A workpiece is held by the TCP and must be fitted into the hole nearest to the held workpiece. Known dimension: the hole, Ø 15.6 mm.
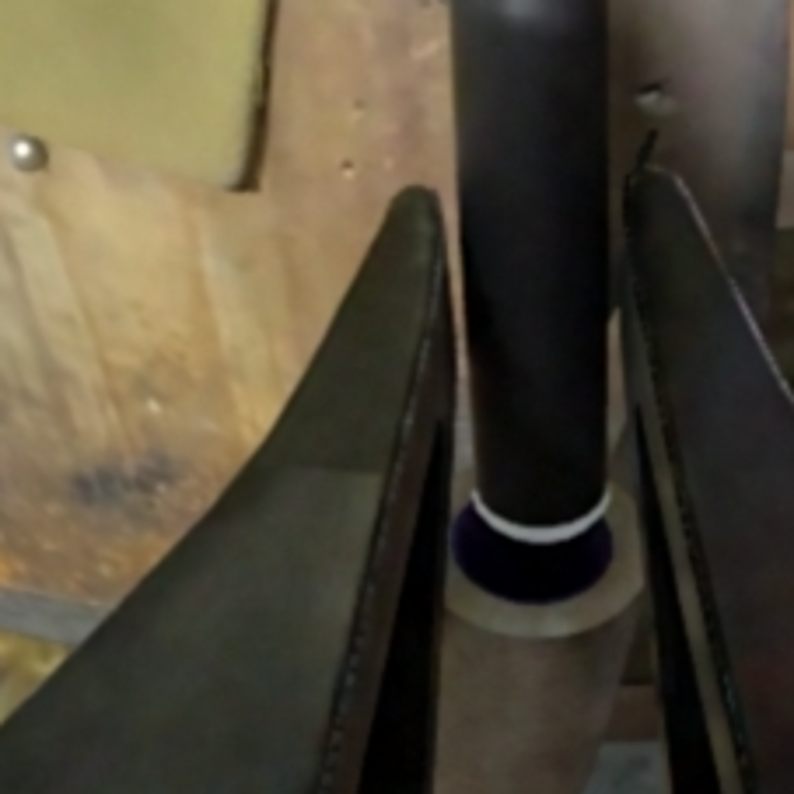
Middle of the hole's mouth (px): [532, 542]
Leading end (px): [542, 507]
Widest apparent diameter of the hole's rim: 149 px
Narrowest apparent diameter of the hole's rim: 111 px
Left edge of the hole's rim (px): [458, 532]
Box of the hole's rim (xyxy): [457, 487, 605, 599]
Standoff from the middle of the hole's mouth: 1.15 cm
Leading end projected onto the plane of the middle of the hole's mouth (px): [533, 564]
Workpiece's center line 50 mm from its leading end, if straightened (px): [591, 129]
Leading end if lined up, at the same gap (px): [540, 484]

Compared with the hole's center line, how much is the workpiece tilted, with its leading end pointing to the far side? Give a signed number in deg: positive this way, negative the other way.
-7

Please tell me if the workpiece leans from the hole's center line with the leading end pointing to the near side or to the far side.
Near side

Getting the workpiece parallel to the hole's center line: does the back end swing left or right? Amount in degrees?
Right, 6°

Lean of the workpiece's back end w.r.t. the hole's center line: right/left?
Left

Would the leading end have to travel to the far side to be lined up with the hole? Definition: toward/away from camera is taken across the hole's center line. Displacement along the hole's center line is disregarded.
Yes

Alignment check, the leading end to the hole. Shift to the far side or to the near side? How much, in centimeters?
Far side, 0.30 cm
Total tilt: 10°
